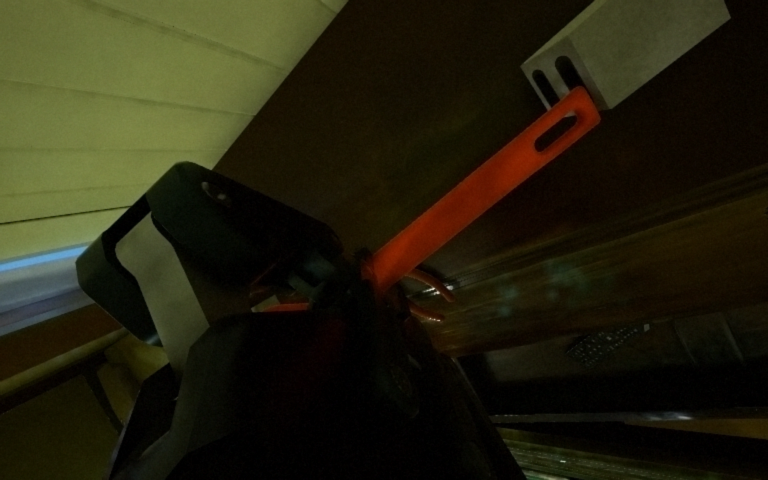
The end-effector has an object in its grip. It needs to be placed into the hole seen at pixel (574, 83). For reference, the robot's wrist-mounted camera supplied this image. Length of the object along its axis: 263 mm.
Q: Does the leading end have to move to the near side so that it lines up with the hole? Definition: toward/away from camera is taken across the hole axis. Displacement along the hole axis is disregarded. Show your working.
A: Leading end at (590,102), hole at (574,83)
Gap along the axis ≈ 3.6 mm
Pushed straight in, it lands at (597,97)
Its miss has a component of 8.7 px to the near side
Scale that way ≈ 1.34 px/mm
Offset = 8.7 / 1.34 = 6.5 mm
=> no

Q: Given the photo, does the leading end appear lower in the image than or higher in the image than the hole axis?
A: lower

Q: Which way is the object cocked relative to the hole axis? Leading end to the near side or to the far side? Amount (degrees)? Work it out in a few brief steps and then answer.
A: If it were straight, the object would be seen about 61° from end-on
It's seen about 54° from end-on
Its back end leans 61 - 54 = 7° to the near side, so its leading end points to the far side
=> 7 degrees to the far side

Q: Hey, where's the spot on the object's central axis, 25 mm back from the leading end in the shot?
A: (547,137)

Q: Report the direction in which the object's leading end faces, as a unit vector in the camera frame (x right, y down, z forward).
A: [0.76, -0.64, -0.11]

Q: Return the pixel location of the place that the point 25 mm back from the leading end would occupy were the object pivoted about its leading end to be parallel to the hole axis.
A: (544,138)
